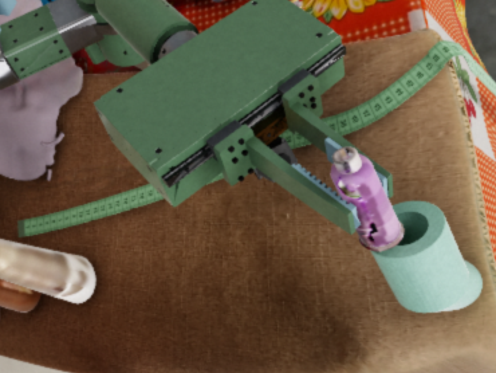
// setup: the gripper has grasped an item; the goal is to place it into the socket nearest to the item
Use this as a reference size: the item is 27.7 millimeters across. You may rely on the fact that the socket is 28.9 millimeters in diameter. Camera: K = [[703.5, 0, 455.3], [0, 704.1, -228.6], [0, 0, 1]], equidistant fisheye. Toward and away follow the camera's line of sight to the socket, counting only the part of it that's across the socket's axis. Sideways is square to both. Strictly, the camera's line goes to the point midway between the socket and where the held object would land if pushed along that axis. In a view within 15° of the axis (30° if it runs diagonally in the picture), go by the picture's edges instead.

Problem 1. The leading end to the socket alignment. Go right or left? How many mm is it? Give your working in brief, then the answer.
Leading end at (382, 235), socket at (405, 228)
Gap along the axis ≈ 1.4 mm
Pushed straight in, it lands at (382, 236)
Its miss has a component of 23.7 px left
Scale that way ≈ 1.68 px/mm
Offset = 23.7 / 1.68 = 14.1 mm
Answer: right, 14.1 mm

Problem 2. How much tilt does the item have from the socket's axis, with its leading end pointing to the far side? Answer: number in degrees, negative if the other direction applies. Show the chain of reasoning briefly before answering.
If it were straight, the item would be seen about 47° from end-on
It's seen about 44° from end-on
Its rear end leans 47 - 44 = 3° to the near side, so its leading end points to the far side
Answer: 3

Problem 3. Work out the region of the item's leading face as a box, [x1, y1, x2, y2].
[359, 218, 404, 252]

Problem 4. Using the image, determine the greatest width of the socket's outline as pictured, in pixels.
48 px

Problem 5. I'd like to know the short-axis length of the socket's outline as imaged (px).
32 px

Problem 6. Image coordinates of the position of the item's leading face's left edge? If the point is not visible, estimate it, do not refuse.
(360, 243)

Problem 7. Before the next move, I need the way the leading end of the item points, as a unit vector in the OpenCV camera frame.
[0.22, 0.96, 0.19]

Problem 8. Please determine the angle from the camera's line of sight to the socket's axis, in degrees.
47°
